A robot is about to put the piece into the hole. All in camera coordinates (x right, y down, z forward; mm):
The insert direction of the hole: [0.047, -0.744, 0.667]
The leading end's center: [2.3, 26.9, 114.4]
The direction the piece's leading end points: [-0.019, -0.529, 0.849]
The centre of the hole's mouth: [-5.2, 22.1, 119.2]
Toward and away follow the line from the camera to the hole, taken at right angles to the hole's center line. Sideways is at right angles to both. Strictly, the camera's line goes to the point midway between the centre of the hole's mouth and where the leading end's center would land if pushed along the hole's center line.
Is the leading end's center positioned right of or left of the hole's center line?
Right

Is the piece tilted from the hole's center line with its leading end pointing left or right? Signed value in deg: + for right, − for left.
-3

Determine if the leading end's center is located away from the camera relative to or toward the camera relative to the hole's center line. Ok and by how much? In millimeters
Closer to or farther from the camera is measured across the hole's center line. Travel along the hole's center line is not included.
Toward, 0.6 mm

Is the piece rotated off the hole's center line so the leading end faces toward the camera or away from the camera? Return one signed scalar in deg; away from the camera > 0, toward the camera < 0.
16
